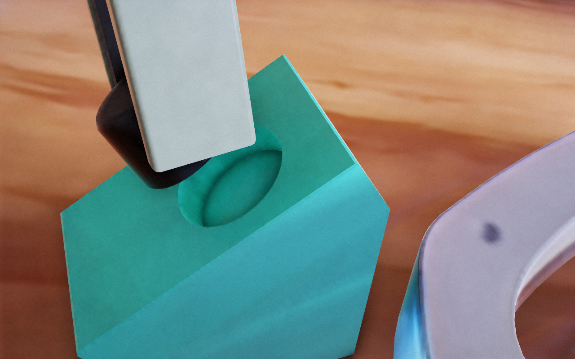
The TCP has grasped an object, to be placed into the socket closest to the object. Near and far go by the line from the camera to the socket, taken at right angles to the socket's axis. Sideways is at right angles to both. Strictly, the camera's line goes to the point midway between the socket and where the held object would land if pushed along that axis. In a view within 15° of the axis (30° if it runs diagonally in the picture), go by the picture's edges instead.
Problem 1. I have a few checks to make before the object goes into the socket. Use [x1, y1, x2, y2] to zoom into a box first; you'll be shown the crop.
[90, 0, 360, 270]
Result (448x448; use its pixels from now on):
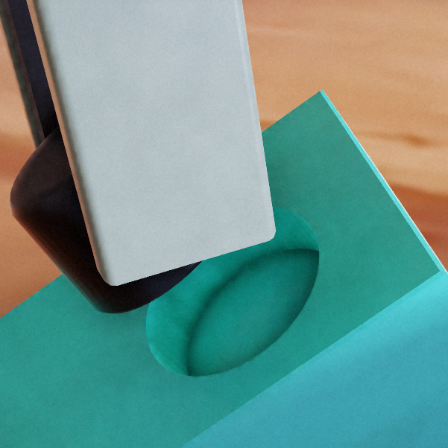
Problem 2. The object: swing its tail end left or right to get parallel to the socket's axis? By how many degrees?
0 deg
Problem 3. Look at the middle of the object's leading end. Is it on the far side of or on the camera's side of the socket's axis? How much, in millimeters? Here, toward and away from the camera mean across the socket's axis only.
0.4 mm to the camera's side
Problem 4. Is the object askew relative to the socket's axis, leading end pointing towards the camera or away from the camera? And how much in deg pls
12 deg towards
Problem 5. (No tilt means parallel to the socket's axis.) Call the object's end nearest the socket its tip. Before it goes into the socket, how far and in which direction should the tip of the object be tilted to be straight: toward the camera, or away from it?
12° away from the camera
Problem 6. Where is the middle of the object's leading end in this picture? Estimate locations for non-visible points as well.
(164, 239)
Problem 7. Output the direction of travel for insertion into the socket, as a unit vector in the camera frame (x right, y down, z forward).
[0.47, 0.55, 0.69]
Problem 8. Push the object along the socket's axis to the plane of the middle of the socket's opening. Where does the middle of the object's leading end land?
(221, 297)
